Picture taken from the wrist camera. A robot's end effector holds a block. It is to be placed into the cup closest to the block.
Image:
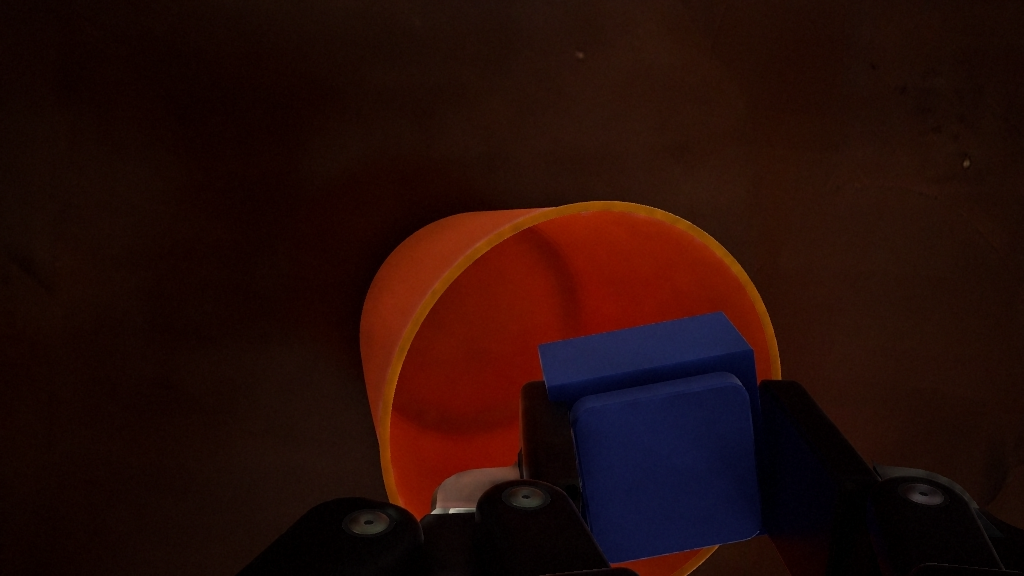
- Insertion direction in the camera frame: [-0.30, -0.18, 0.94]
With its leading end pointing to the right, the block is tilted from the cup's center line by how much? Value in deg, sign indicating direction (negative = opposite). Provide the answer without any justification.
15
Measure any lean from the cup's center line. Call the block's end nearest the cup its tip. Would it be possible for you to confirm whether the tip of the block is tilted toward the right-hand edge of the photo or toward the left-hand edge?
It is tilted toward the right-hand edge.
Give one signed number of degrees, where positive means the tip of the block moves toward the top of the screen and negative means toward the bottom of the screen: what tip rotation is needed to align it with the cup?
-6
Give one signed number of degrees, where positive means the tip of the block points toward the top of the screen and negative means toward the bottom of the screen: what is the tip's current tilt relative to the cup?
6
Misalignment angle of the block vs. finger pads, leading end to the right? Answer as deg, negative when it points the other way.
-1
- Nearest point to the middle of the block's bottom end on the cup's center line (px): (610,430)
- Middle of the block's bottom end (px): (642,412)
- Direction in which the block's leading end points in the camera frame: [-0.05, -0.28, 0.96]
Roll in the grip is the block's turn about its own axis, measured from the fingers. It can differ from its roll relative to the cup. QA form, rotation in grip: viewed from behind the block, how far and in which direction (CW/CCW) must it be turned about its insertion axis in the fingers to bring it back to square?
12° CW
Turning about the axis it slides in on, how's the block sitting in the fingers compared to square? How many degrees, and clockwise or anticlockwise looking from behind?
12 degrees anticlockwise
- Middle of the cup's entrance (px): (592,416)
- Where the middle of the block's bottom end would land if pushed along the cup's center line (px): (623,399)
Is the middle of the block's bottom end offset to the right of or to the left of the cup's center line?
Right
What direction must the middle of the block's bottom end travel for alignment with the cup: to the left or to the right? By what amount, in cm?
0.59 cm left
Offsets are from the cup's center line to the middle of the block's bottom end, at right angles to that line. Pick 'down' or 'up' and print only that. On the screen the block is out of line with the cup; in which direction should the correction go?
down
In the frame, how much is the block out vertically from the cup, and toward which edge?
2.6 mm, toward the top edge
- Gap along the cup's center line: 0.81 cm
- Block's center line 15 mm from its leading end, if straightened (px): (682,440)
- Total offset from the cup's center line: 0.64 cm
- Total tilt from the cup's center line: 16 degrees
